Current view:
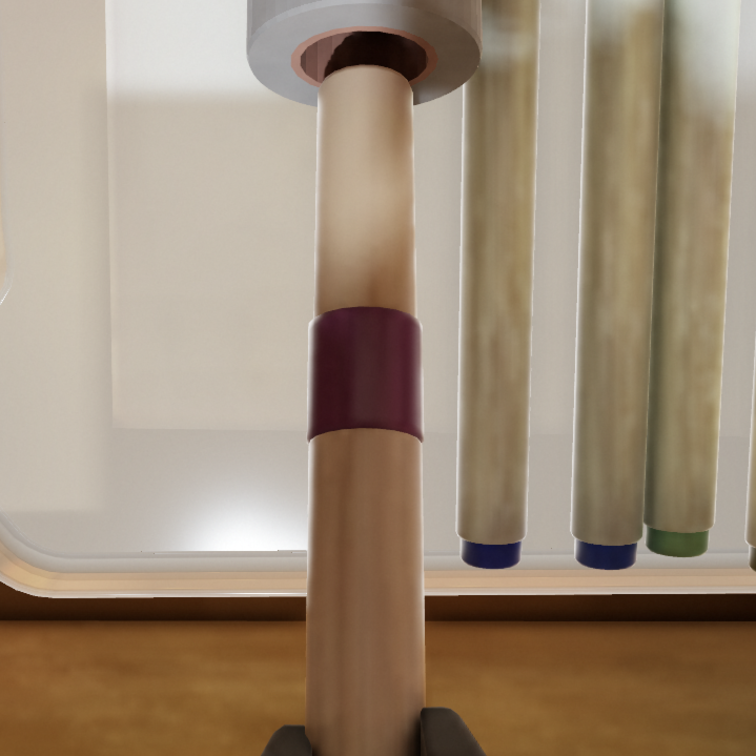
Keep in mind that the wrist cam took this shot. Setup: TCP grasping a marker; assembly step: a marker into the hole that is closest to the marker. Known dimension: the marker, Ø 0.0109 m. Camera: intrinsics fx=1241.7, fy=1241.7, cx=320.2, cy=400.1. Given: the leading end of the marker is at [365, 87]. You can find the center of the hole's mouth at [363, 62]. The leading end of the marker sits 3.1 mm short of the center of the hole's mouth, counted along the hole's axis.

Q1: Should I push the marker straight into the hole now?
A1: No. Tilt the marker's back end 6.3° away from the camera, pivoting on its leading end. Then guide it straight in.
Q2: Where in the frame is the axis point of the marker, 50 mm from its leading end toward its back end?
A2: [365, 571]
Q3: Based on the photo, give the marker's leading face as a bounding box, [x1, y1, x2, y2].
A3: [317, 60, 412, 112]
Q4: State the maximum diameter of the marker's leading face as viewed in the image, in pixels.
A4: 95 px
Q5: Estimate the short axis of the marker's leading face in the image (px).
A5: 52 px
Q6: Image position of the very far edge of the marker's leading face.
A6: [365, 112]
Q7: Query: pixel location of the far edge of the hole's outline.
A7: [364, 90]
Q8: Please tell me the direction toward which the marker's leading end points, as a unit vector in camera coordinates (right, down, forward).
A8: [0.01, -0.95, 0.30]
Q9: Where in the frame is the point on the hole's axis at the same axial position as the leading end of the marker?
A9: [364, 90]
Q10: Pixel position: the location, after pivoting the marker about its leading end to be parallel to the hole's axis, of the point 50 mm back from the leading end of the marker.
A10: [366, 578]
